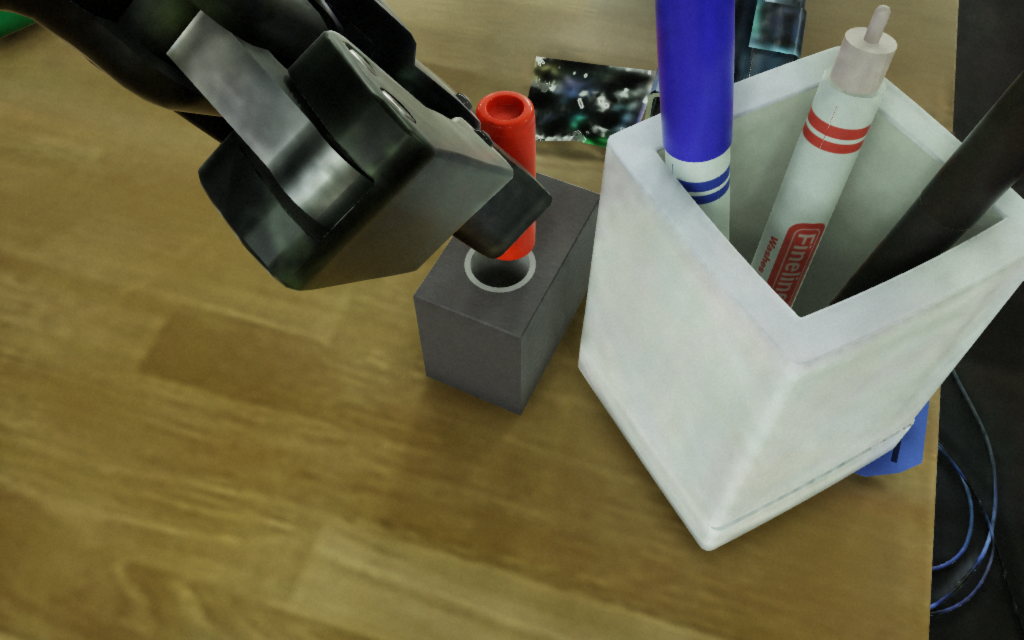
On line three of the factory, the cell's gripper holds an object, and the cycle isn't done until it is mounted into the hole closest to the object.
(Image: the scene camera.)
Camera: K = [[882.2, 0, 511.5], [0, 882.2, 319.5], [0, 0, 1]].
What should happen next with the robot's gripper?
Tilt the object's top 3 degrees toward the viewer, pivoting on its lower end. Shift the object 2 mm to the left and 3 mm toward the viewer. Then guide it straight in.
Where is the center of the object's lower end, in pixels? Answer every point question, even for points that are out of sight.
[508, 241]
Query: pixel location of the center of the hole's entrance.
[500, 263]
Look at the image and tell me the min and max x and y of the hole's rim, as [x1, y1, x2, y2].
[470, 240, 529, 287]
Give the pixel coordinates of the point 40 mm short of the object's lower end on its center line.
[505, 124]
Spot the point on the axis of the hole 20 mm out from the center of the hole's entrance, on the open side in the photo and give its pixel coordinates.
[498, 214]
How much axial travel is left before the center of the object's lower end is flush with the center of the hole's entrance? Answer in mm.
6 mm
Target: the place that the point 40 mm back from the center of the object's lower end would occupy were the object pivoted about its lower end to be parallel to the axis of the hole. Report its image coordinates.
[506, 130]
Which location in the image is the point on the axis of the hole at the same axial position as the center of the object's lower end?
[499, 249]
